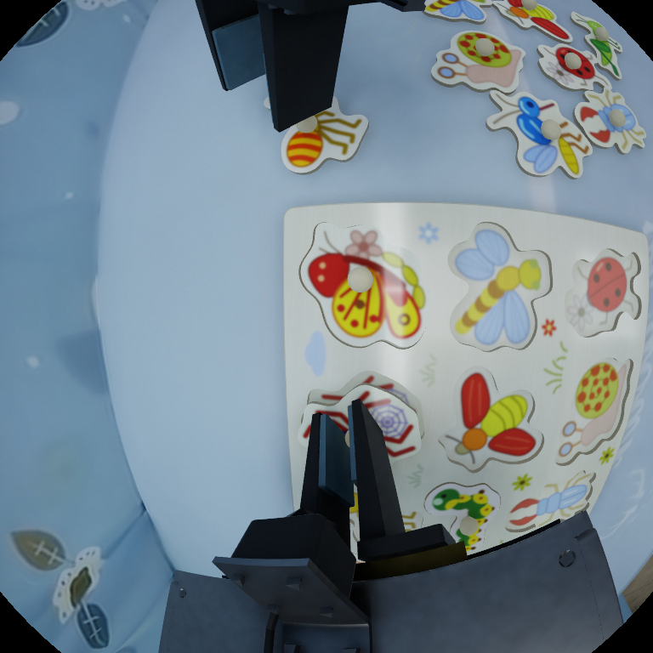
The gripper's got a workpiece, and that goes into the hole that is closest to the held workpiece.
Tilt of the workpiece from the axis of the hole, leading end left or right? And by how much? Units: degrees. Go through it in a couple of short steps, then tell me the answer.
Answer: Leading end at [358, 436]
10 mm back along its center line: [355, 445]
If it were straight, that would be at [355, 445]
The difference has a component of 0.3 px right
At about 1.92 px/mm, that's 0.3 / 1.92 = 0.2 mm
Its tail end leans asin(0.2 / 10) = 1° that way, so its leading end points left
Final answer: 1 degree left
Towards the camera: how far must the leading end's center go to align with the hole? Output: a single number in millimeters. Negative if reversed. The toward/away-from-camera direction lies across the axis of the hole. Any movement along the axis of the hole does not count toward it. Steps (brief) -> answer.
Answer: Leading end at [358, 436], hole at [360, 425]
Gap along the axis ≈ 2.0 mm
Pushed straight in, it lands at [359, 435]
Its miss has a component of 9.6 px farther from the camera
Scale that way ≈ 1.56 px/mm
Offset = 9.6 / 1.56 = 6.2 mm
Final answer: 6.2
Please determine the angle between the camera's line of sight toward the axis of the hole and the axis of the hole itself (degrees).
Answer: 28
